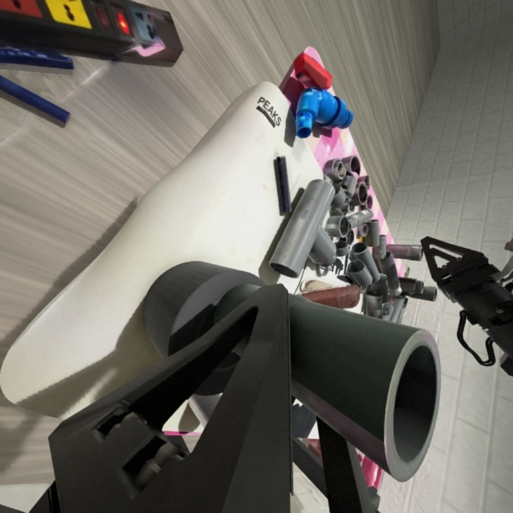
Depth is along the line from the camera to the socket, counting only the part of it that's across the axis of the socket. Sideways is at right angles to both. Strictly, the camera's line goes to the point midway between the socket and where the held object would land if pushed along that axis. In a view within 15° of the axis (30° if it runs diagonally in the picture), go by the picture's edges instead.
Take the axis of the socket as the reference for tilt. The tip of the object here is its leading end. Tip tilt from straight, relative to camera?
9° away from the camera.
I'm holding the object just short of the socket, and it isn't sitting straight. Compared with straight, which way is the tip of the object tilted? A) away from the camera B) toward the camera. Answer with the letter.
A
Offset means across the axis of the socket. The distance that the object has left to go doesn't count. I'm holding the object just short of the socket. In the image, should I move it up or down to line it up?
down
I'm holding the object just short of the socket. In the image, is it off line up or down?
up
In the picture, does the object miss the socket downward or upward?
It misses upward in the picture.
